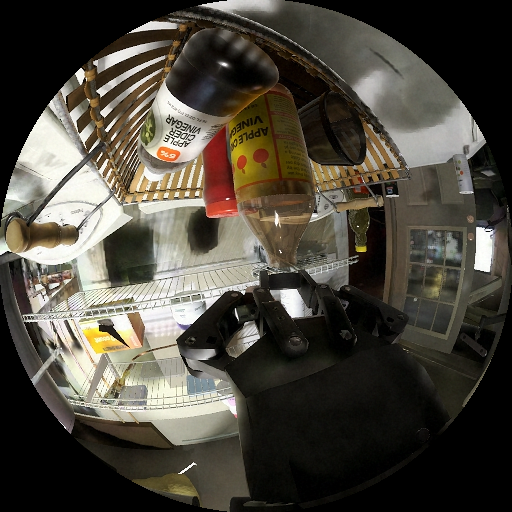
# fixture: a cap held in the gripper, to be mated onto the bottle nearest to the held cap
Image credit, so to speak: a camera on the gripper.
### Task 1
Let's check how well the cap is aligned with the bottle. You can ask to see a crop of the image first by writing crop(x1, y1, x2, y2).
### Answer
crop(230, 220, 330, 320)
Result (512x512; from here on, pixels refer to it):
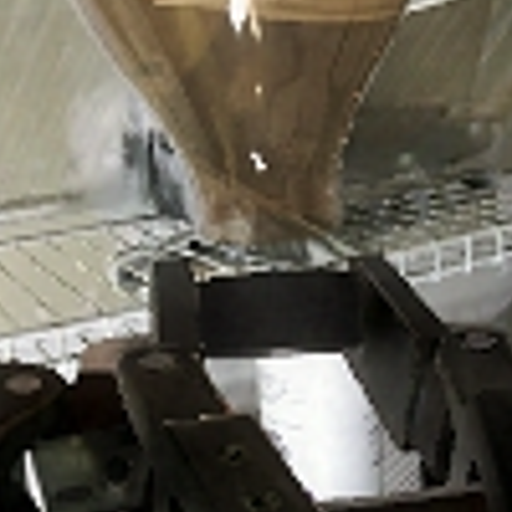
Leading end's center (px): (276, 277)
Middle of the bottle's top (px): (269, 228)
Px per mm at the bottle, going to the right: 5.6
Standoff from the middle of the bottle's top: 8 mm
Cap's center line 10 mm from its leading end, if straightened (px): (279, 331)
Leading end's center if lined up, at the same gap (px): (272, 273)
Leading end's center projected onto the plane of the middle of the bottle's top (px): (273, 231)
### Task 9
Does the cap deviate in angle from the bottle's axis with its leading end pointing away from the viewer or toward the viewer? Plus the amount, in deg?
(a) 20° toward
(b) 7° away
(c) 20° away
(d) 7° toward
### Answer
c
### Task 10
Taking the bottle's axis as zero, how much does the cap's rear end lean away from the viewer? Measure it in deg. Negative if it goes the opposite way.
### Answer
-20
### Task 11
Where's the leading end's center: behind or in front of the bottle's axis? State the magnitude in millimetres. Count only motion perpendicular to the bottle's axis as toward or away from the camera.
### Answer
Can't tell exactly from this view: probably between 8 mm in front and 10 mm behind. I'd look again from closer, or from another side.
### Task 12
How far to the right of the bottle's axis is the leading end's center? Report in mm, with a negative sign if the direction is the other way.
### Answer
1
